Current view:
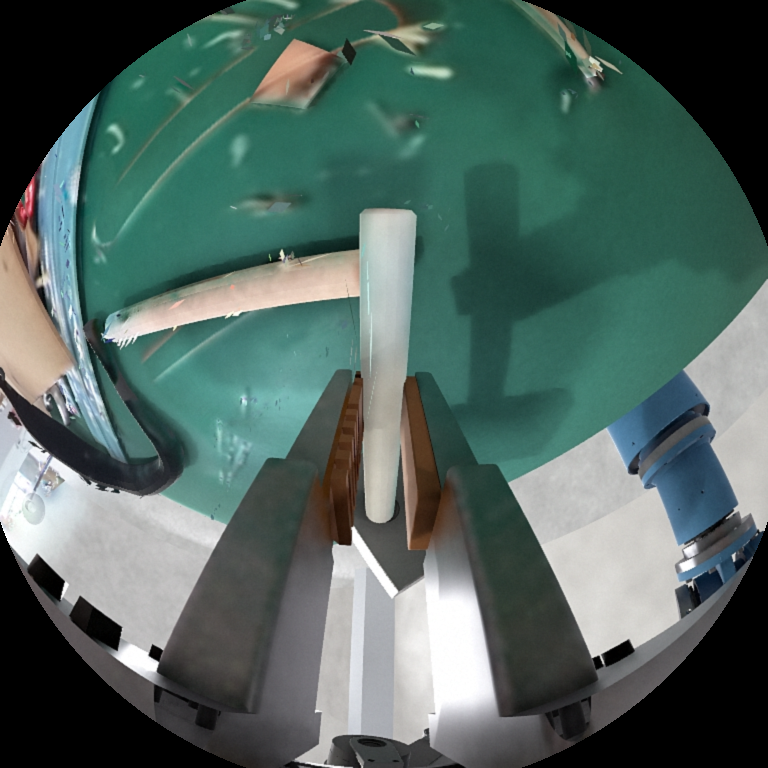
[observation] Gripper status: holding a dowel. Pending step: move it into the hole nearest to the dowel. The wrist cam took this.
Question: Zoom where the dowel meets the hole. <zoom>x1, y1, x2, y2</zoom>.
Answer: <zoom>340, 440, 450, 550</zoom>
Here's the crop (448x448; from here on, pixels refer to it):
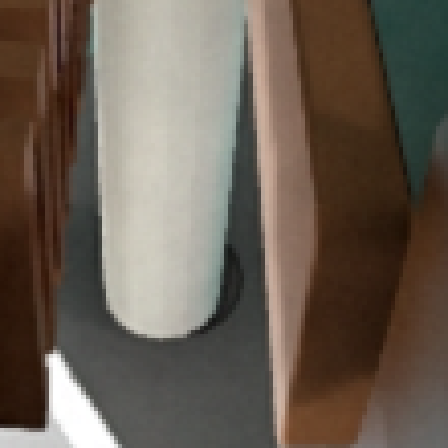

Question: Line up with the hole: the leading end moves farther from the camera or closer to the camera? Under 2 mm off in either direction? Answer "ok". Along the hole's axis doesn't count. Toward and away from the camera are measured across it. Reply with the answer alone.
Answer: farther

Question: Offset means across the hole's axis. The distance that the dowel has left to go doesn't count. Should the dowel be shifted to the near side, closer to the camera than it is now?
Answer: No

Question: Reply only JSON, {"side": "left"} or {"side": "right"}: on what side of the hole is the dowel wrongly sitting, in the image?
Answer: {"side": "left"}

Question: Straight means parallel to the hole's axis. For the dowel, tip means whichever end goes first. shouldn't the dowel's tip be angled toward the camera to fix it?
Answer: no

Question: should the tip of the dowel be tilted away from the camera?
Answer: yes
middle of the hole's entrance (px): (179, 278)
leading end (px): (162, 295)
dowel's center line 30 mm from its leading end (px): (167, 92)
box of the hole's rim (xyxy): [120, 225, 239, 332]
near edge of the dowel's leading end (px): (159, 343)
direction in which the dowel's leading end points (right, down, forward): [-0.03, 0.83, 0.55]
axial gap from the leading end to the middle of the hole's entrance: 1.5 mm
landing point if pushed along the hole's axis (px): (161, 300)
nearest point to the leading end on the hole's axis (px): (180, 272)
